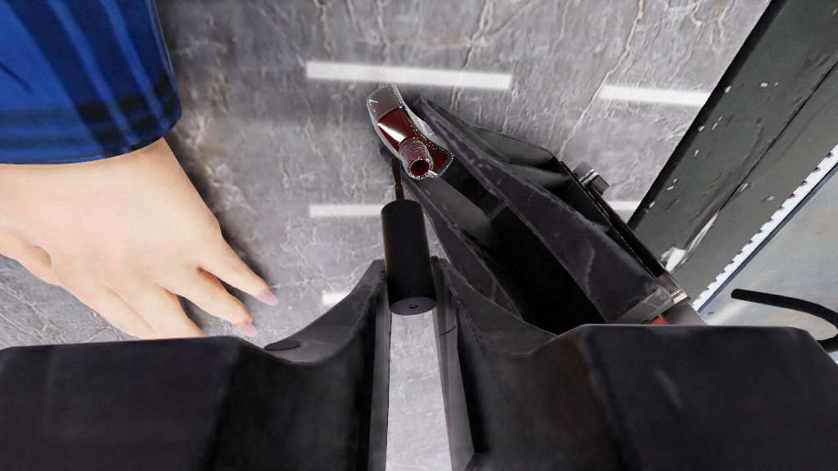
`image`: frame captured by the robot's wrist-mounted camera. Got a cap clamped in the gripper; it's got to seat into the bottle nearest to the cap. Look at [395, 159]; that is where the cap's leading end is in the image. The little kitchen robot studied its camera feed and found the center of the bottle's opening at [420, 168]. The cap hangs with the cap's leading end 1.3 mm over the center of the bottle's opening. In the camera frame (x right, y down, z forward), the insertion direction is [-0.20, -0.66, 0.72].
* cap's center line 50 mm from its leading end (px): [409, 275]
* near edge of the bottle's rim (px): [417, 160]
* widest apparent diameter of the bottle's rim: 18 px
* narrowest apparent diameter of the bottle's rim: 15 px
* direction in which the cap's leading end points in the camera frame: [-0.12, -0.85, 0.52]
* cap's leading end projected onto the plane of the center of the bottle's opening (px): [394, 157]
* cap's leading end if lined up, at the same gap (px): [420, 169]
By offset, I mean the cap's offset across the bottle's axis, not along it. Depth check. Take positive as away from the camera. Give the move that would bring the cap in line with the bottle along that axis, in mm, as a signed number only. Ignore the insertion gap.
+9
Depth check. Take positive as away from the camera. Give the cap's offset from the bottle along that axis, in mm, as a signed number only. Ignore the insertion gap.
-9
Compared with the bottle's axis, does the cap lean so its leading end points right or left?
right
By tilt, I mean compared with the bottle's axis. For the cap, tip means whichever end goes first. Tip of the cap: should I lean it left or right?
Left.
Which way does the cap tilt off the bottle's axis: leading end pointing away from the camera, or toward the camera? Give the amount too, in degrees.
toward, 14°
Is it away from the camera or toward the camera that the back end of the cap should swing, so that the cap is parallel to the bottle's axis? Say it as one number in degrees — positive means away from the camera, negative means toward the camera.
-14
